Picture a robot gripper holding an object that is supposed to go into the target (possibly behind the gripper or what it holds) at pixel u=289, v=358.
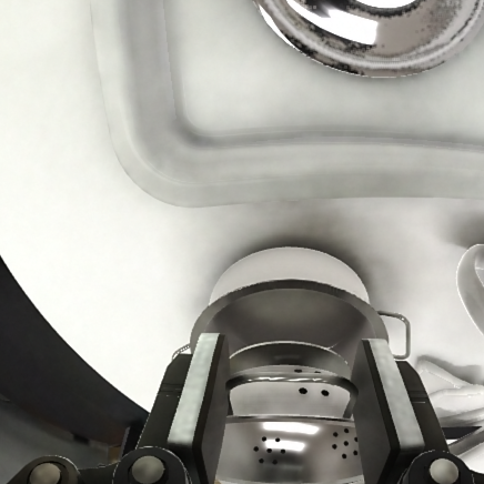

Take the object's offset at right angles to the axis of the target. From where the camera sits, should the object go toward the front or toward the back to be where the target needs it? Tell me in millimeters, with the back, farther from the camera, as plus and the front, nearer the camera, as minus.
+10 mm
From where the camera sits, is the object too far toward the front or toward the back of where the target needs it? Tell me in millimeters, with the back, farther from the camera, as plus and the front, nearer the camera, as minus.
-10 mm
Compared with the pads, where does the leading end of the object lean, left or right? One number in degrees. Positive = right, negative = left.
0
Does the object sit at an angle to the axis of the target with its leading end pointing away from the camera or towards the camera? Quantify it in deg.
towards, 8°
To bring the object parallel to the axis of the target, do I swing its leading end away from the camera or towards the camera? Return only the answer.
away
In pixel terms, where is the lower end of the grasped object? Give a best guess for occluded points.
x=286, y=376
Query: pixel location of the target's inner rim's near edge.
x=289, y=288
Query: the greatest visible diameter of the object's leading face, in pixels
127 px
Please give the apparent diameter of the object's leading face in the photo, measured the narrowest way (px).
61 px
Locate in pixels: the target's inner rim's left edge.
x=200, y=356
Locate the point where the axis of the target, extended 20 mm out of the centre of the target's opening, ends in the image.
x=289, y=391
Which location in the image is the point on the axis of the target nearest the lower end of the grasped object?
x=289, y=389
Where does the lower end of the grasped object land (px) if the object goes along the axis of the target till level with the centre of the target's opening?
x=286, y=344
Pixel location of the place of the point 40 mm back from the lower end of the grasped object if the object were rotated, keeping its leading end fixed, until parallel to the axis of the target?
x=285, y=458
